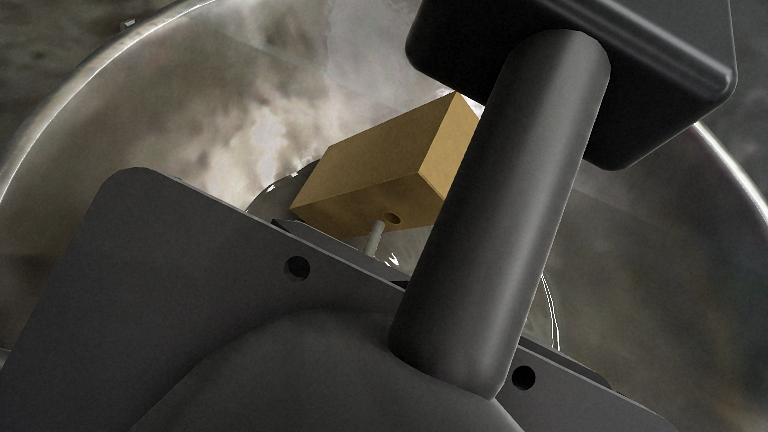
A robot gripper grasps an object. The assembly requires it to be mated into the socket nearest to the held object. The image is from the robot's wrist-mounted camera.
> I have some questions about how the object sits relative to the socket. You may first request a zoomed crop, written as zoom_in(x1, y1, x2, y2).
zoom_in(330, 160, 430, 260)
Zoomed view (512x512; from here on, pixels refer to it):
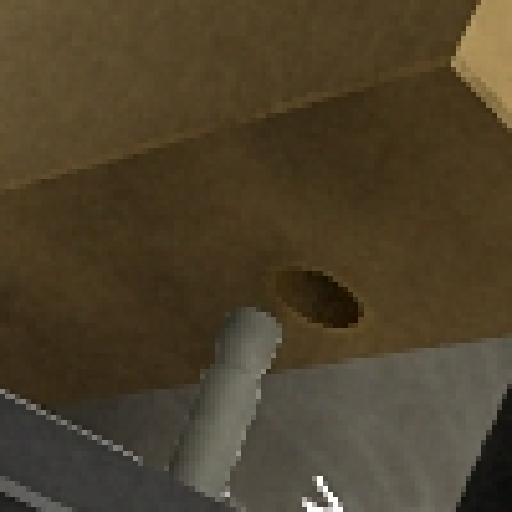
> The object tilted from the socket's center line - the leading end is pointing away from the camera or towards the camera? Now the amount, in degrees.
1° towards
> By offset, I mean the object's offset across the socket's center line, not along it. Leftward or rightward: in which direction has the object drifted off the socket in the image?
Leftward
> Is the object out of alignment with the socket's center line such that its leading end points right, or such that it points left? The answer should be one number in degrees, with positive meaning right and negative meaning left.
-5
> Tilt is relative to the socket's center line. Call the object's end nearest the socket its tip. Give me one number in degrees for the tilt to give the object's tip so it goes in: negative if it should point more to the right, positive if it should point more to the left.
-5°
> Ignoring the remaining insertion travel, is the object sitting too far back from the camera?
No.
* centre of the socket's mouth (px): x=317, y=298
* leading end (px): x=255, y=322
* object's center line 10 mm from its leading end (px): x=216, y=424
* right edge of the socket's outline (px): x=360, y=319
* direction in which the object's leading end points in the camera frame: [0.31, -0.83, 0.47]
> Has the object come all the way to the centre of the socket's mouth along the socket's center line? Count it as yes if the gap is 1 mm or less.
no
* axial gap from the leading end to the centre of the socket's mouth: 7.2 mm
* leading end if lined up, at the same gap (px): x=285, y=364
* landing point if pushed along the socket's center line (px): x=288, y=256
